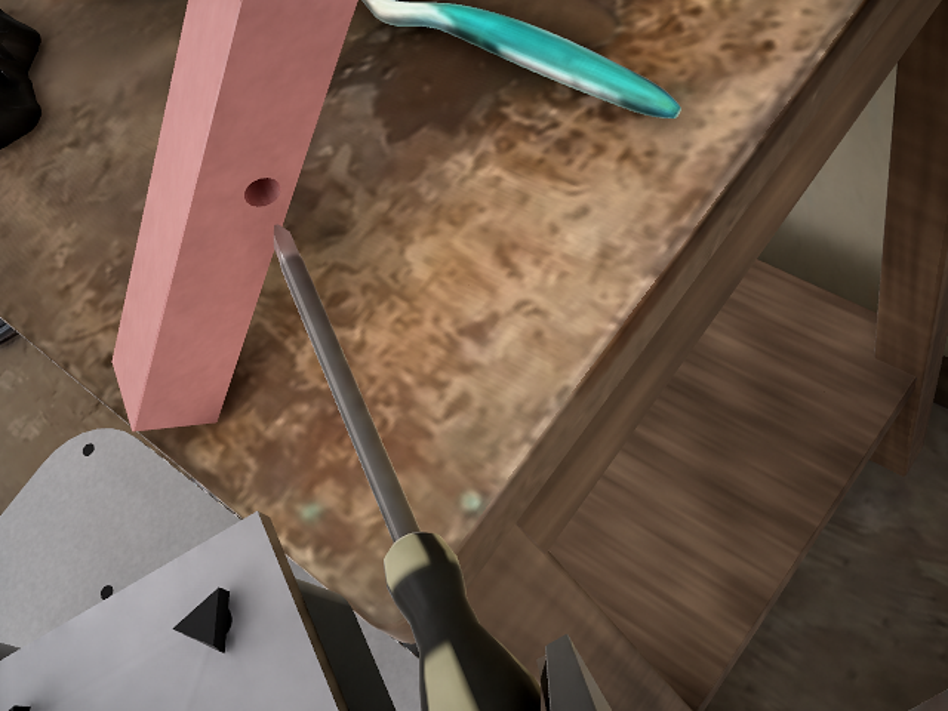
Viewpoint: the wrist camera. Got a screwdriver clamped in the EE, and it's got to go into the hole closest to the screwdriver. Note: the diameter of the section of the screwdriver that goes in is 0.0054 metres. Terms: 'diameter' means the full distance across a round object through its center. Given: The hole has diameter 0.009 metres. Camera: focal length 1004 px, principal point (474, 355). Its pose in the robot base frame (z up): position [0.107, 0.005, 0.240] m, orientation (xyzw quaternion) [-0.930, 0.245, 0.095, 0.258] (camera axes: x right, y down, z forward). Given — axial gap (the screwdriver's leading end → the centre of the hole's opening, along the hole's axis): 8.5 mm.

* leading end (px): (276, 225)
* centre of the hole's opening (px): (262, 192)
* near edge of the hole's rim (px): (256, 179)
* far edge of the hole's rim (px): (268, 205)
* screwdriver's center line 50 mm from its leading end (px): (340, 379)
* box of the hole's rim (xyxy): [244, 177, 280, 206]
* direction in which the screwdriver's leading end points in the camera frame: [-0.38, -0.71, 0.60]
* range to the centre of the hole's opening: 24.6 cm
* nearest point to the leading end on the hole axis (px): (273, 216)
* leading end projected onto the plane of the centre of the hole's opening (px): (265, 201)
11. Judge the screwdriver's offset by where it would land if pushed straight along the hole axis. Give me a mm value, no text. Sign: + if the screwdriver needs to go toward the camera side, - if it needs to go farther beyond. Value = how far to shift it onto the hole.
3
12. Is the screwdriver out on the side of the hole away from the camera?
Yes
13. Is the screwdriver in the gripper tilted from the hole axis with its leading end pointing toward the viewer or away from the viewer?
away
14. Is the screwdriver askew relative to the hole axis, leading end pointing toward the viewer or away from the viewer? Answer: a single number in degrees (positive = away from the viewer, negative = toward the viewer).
5
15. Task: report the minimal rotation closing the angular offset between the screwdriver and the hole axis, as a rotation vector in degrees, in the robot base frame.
[5, 0, 0]
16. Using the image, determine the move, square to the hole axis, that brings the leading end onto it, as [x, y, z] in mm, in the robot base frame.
[1.0, 0.0, 3.1]
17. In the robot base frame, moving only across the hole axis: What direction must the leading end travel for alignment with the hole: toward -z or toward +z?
+z
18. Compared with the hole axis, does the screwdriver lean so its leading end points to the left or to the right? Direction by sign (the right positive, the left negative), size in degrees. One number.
1
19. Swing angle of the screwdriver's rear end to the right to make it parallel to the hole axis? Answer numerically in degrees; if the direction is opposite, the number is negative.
1
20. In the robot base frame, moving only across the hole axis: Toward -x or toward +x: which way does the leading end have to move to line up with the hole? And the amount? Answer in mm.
+x, 1 mm
